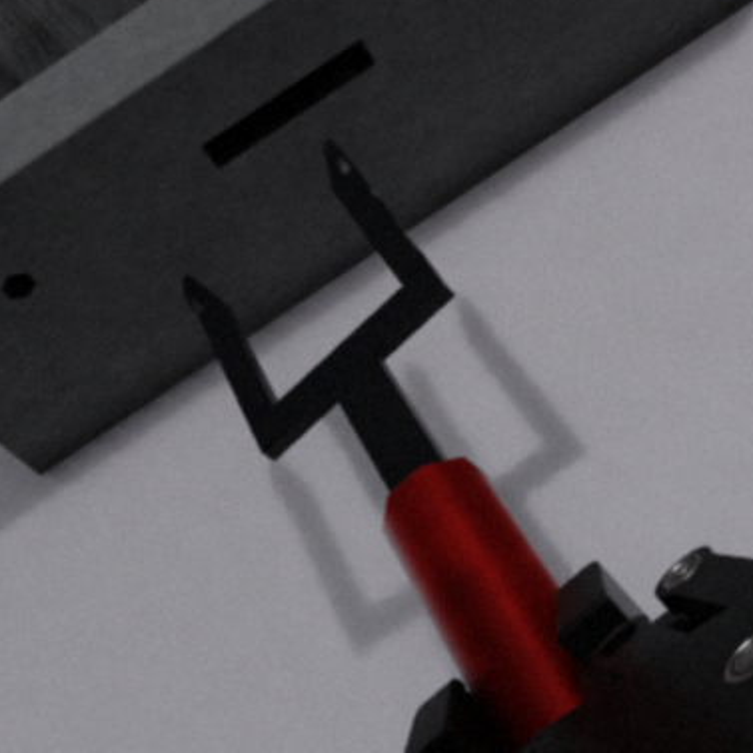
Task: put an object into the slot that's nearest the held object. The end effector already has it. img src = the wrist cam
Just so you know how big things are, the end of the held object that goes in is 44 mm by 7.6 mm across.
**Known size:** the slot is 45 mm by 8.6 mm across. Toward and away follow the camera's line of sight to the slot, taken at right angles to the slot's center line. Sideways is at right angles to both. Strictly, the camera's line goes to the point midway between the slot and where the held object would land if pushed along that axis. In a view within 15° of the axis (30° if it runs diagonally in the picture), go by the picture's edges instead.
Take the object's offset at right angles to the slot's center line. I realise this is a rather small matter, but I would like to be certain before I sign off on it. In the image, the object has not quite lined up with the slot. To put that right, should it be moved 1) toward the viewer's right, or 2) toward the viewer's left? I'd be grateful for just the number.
1
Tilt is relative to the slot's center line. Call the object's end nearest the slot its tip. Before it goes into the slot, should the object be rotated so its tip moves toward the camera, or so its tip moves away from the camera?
It should be rotated so its tip moves toward the camera.
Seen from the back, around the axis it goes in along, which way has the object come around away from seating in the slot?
Counterclockwise
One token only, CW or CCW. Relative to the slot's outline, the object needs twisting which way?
CW
